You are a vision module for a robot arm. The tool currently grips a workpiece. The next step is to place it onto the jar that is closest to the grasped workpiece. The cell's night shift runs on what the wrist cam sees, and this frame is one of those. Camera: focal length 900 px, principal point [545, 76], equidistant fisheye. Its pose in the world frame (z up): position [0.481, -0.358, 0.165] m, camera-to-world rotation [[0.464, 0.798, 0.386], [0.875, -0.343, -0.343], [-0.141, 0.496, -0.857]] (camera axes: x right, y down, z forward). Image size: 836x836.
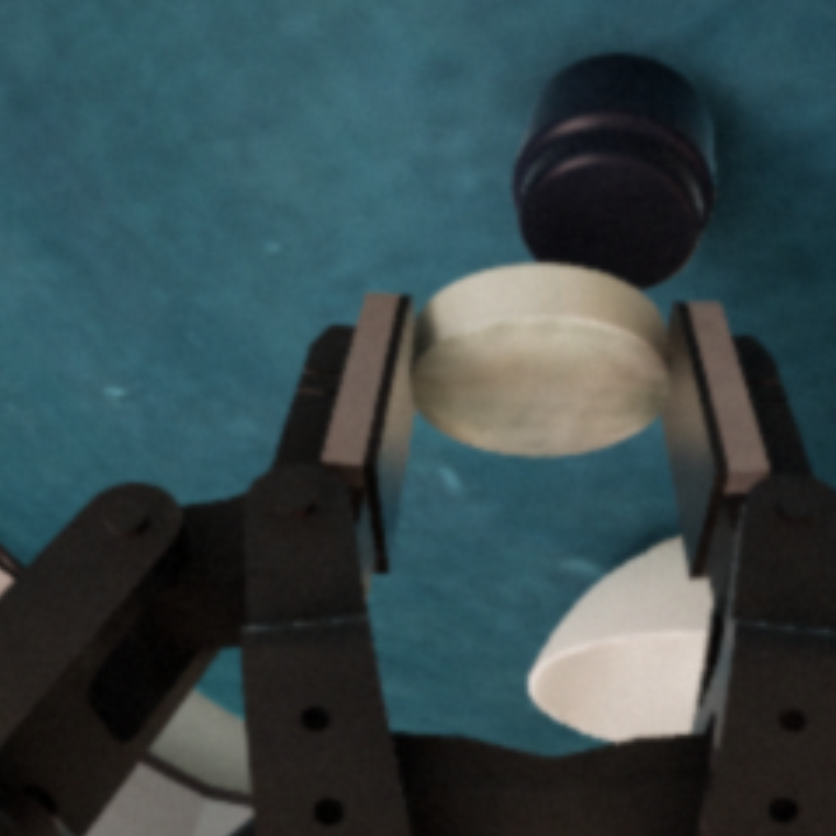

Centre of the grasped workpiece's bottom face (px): [540, 342]
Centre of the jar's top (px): [607, 231]
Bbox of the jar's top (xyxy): [517, 157, 698, 296]
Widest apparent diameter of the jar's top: 182 px
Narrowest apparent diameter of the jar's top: 139 px
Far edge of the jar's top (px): [595, 296]
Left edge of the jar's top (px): [516, 216]
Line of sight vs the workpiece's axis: 55°
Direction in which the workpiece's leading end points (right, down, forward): [-0.01, -0.61, 0.79]
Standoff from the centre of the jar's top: 32.6 mm
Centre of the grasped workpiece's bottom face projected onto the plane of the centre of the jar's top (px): [565, 214]
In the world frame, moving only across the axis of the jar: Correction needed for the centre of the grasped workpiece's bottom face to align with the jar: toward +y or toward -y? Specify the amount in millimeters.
5.6 mm +y
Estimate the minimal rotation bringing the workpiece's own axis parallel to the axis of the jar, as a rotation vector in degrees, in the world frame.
[4, -11, 0]
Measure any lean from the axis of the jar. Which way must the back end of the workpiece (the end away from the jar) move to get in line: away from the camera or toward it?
Toward it
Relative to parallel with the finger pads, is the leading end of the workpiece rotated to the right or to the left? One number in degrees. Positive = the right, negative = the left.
0
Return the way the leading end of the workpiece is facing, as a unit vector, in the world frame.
[-0.19, -0.07, -0.98]
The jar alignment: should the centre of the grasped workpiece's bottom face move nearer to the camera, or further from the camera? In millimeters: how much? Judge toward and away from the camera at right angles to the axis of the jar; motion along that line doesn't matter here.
2.3 mm further
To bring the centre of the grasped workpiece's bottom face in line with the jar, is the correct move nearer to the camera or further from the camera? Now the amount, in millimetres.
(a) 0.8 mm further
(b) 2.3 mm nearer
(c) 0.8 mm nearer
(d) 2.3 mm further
d
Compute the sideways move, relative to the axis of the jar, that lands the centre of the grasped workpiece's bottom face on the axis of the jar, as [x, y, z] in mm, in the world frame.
[6.5, 5.6, 0.0]
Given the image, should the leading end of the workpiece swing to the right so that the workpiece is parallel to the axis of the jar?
Yes
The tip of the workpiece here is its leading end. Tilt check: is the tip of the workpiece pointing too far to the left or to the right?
left
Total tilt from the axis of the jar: 11°
